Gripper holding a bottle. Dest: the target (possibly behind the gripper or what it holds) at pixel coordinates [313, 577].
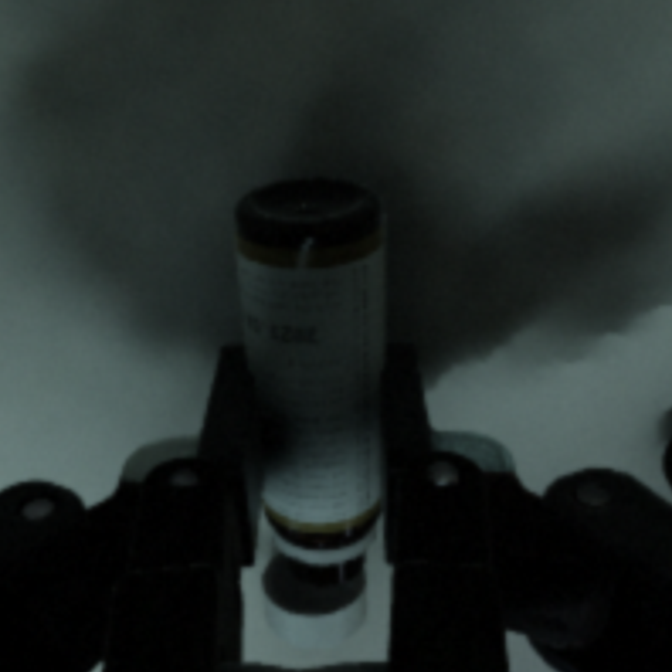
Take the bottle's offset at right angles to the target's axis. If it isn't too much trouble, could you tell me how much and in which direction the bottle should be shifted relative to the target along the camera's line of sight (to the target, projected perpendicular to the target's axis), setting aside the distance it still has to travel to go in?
2 mm toward the camera
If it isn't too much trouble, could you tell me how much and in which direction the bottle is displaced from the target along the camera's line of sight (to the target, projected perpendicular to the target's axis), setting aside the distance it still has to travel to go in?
2 mm away from the camera
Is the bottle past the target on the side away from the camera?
Yes
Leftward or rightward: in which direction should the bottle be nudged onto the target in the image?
Leftward
